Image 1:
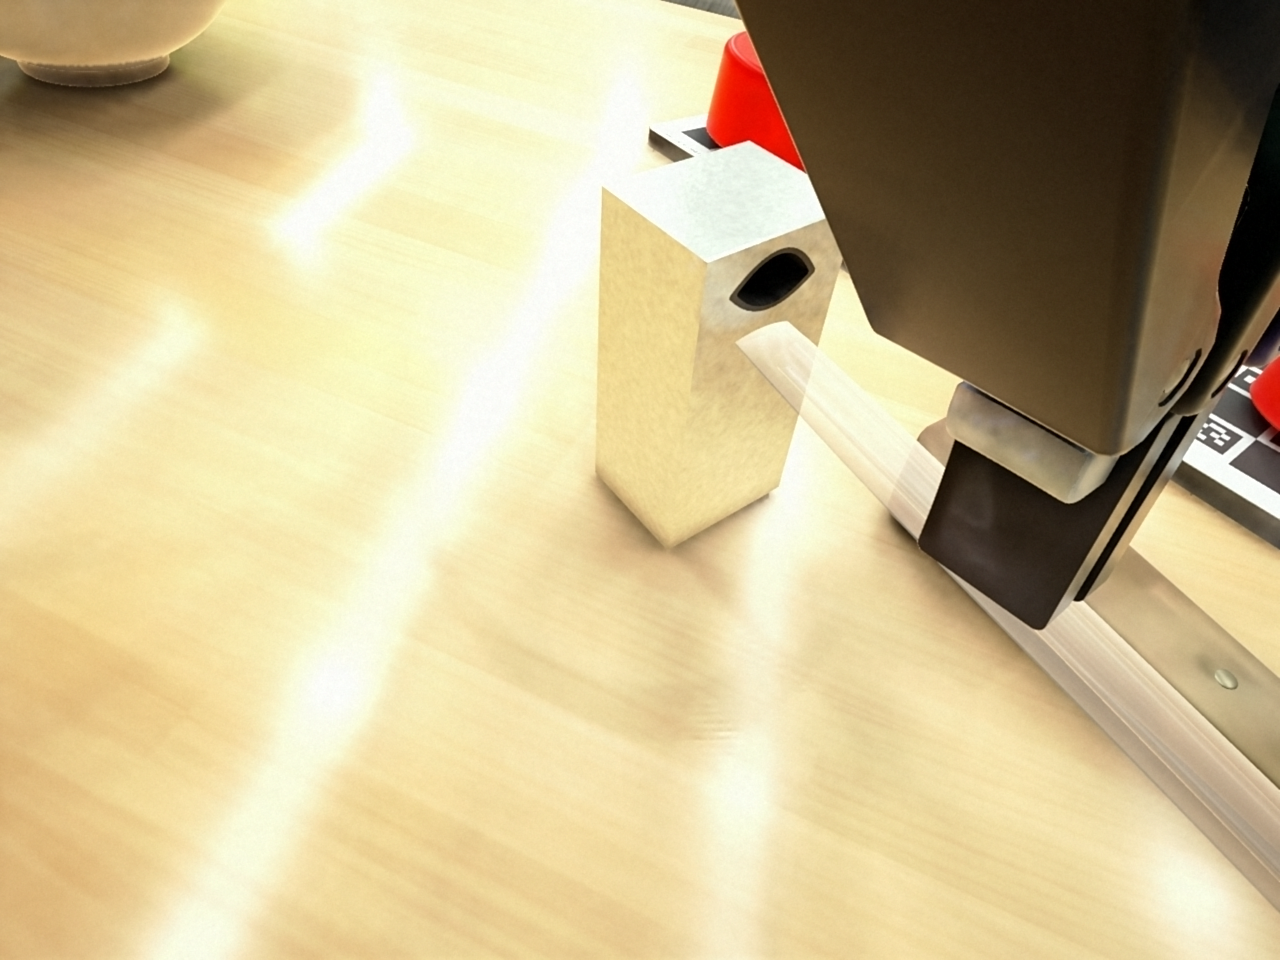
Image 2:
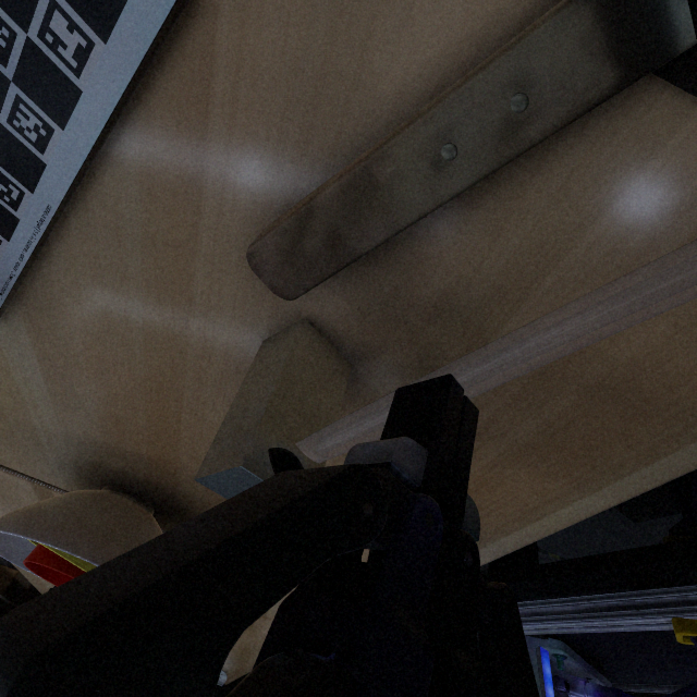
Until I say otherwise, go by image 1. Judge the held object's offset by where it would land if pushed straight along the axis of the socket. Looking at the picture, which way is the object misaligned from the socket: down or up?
Down

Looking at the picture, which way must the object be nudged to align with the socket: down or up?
Up

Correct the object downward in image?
No

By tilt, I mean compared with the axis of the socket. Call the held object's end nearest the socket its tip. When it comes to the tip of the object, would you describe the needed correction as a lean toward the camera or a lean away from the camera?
Away

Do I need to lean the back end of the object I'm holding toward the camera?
Yes.

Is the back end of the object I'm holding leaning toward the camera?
No.

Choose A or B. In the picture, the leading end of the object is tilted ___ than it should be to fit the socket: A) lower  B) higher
B

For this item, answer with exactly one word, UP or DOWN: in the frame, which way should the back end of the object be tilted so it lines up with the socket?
UP

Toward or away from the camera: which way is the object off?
Away from the camera

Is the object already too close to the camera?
No

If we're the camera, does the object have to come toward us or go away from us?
toward us
